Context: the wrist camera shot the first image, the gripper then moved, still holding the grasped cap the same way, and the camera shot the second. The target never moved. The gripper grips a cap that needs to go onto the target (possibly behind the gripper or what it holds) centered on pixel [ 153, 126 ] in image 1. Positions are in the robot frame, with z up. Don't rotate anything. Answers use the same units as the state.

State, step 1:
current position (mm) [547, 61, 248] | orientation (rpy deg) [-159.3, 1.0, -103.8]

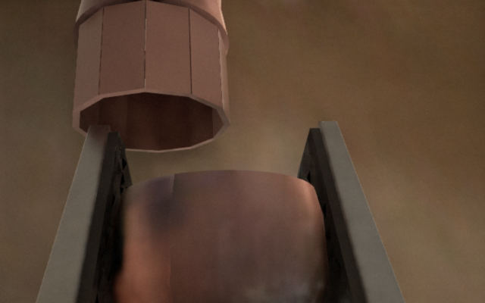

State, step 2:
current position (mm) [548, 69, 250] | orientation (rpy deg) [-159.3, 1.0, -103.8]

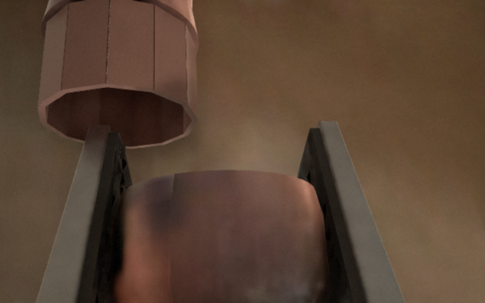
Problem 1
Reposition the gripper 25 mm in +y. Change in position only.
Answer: [0, 25, 0]
